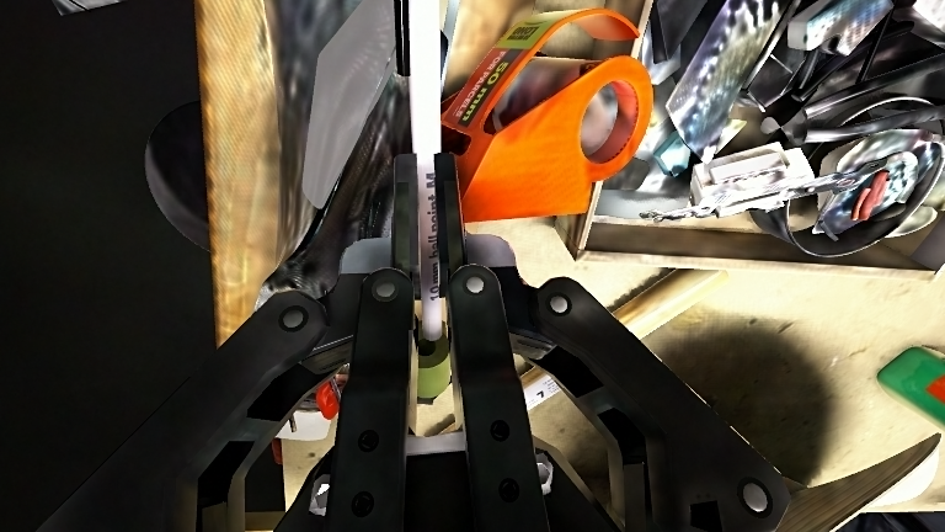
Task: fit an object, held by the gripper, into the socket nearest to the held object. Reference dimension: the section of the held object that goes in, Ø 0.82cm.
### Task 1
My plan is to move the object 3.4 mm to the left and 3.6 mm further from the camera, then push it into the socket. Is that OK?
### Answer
No. Tilt the object's tail end 4° nearer to the camera, pivoting on its leading end. Then make that move, and push it straight in.

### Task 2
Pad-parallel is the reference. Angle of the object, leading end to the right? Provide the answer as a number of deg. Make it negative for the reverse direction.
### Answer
0
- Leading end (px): (432,334)
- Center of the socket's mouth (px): (425,347)
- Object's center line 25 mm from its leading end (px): (431,291)
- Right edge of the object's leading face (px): (442,333)
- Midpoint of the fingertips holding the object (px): (427,175)
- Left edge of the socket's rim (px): (414,348)
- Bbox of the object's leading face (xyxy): [423, 326, 442, 341]
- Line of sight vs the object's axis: 40°
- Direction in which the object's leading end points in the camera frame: [-0.05, 0.78, 0.63]
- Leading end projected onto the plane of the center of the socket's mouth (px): (433,352)
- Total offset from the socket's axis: 4.9 mm
